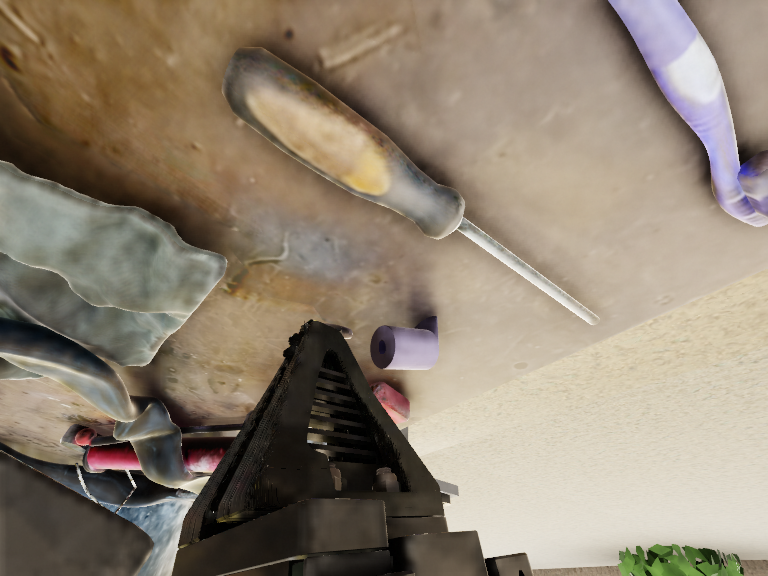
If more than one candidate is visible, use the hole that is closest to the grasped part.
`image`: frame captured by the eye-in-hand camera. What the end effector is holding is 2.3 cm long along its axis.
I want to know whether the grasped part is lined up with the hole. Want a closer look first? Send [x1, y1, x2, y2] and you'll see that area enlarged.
[330, 280, 430, 380]
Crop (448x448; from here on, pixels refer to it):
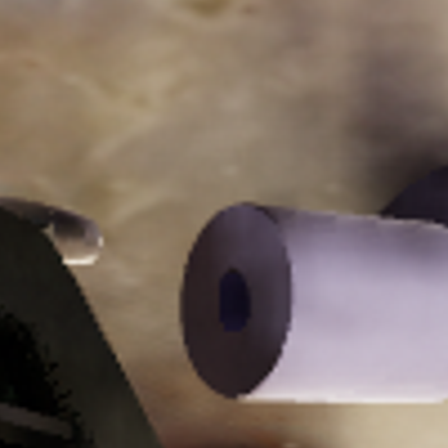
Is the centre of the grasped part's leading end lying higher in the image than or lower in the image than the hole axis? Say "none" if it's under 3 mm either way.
Higher
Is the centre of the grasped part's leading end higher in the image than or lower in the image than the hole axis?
Higher
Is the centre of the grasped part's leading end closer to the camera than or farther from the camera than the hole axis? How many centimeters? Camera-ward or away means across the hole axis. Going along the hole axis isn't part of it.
0.1 cm farther
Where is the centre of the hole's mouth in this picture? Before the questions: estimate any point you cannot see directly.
(233, 299)
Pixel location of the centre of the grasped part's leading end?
(95, 239)
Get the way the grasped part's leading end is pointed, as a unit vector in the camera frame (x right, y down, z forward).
[0.71, 0.16, 0.69]
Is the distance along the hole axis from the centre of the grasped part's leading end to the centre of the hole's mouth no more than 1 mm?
No
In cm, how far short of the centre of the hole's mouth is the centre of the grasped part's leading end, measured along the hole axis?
1.8 cm
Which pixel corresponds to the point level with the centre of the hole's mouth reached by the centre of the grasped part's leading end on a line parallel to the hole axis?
(229, 251)
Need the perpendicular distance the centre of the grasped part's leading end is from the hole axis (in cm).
0.6
